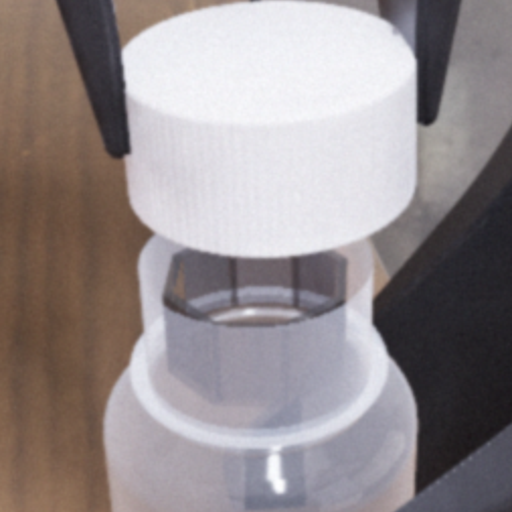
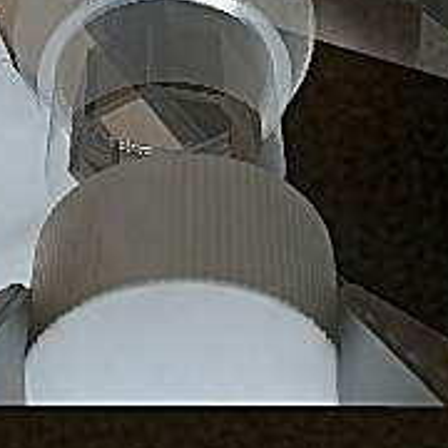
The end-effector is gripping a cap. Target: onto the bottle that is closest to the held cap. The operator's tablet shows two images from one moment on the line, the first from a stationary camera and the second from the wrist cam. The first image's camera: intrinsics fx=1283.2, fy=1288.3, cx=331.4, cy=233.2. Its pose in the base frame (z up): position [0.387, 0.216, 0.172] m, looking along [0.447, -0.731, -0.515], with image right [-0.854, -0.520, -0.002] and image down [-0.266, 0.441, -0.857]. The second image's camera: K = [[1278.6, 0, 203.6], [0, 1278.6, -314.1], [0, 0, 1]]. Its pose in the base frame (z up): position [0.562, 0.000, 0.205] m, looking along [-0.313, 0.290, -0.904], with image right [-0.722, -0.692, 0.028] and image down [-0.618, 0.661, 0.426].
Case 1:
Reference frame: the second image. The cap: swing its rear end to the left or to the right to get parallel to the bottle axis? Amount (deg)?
Right, 1°
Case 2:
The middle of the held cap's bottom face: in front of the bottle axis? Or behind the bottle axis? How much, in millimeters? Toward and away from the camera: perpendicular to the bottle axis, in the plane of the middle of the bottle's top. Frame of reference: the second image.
Behind, 2 mm
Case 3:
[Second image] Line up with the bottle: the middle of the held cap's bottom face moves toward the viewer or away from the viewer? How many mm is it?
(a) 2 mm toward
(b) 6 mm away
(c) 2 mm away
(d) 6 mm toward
a
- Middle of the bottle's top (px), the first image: x=256, y=275
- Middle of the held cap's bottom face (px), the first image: x=272, y=182
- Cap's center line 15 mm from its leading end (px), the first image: x=267, y=75
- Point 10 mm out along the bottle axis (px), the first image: x=253, y=211
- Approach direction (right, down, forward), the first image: [0.00, 0.86, 0.51]
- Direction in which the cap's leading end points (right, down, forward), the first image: [0.02, 0.86, 0.52]
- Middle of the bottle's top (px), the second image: x=164, y=158
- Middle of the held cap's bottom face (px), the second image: x=183, y=263
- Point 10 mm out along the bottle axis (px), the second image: x=164, y=218
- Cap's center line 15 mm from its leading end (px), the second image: x=183, y=373
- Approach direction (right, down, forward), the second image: [-0.03, -0.43, 0.90]
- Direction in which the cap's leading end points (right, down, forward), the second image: [-0.01, -0.43, 0.90]
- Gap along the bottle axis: 15 mm
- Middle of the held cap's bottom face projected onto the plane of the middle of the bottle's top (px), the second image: x=182, y=169
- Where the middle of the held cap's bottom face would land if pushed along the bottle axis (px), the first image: x=275, y=281
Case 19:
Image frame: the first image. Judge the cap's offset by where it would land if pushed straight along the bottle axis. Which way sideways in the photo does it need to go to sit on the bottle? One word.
left
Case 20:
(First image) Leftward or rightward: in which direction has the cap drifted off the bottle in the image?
Rightward
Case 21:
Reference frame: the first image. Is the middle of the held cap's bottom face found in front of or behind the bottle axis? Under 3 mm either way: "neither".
neither
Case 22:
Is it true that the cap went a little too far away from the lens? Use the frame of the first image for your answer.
No
